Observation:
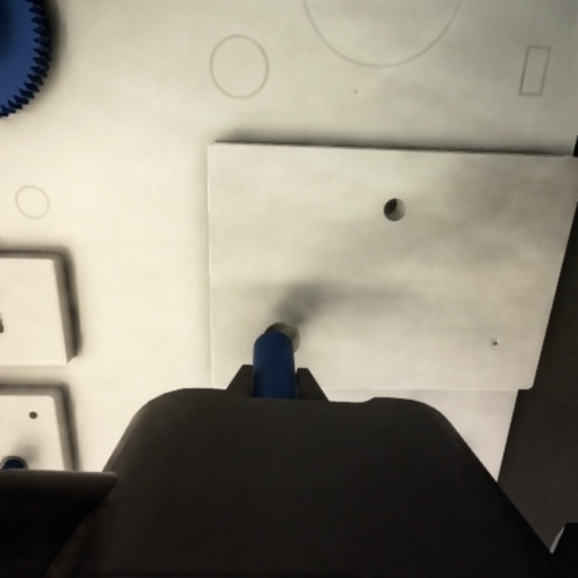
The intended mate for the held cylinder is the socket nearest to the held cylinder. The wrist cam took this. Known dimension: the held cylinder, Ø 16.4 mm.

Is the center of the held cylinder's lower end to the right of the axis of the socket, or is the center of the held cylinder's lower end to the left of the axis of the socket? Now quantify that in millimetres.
Left, 4 mm
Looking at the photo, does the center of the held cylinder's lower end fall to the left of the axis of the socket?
Yes
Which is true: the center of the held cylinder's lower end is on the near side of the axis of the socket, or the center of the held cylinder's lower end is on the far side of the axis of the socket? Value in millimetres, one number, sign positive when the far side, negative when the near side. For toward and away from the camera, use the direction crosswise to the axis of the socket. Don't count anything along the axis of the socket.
-2
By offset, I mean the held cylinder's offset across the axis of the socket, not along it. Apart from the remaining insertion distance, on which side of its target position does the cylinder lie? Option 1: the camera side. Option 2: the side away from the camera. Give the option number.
1
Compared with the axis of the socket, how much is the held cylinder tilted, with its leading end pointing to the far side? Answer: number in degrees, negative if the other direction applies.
-6
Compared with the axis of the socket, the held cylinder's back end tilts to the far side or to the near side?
Far side
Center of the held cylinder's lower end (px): (273,347)
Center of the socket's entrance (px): (281,340)
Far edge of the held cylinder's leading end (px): (274,364)
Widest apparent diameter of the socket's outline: 38 px
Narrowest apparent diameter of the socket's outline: 34 px
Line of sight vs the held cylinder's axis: 33°
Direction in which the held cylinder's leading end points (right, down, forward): [-0.04, -0.43, 0.90]
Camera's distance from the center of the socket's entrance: 20.3 cm
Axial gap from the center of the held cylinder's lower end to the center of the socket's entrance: 11 mm
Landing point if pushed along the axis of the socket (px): (272,336)
